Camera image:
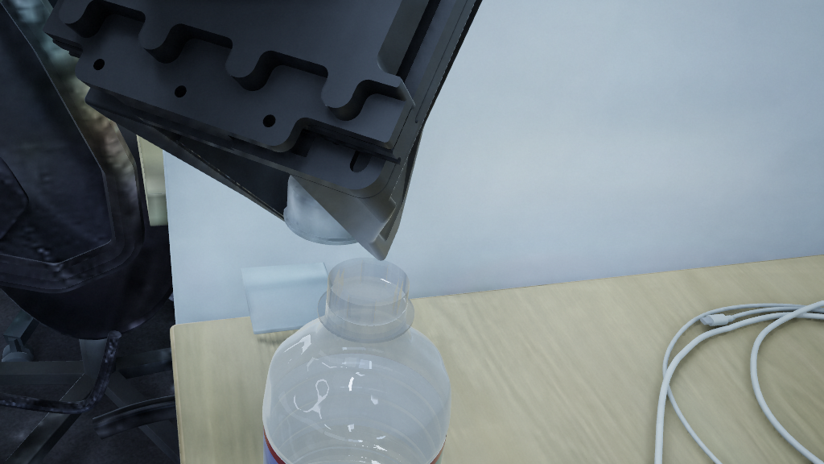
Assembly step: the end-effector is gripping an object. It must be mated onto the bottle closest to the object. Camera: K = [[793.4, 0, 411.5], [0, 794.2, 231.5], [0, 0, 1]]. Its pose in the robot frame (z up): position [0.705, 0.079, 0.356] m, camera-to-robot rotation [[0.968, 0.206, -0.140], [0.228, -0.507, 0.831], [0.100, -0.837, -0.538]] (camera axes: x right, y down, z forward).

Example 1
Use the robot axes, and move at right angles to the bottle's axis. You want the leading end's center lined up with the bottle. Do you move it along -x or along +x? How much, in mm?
+x, 10.9 mm
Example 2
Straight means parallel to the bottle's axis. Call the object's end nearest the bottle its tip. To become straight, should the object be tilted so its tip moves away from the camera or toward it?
It should be tilted so its tip moves toward the camera.
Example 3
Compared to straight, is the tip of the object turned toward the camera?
No
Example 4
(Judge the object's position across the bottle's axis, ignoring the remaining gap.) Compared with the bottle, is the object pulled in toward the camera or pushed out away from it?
Pulled in
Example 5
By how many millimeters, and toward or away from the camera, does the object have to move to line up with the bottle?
1.8 mm away from the camera.
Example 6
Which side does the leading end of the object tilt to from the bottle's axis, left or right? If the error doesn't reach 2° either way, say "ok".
ok
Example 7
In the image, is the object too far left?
Yes
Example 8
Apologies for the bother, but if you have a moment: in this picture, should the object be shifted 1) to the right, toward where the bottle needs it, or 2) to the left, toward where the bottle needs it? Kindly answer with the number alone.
1
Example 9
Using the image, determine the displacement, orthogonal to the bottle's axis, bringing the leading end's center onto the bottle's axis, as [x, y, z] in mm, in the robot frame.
[10.9, 4.7, 0.0]
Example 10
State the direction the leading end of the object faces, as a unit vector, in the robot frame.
[0.00, 0.03, -1.00]
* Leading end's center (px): (334, 216)
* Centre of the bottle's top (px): (369, 280)
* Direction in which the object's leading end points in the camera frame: [-0.09, 0.82, 0.57]
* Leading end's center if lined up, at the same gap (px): (374, 216)
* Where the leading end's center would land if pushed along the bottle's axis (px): (330, 280)
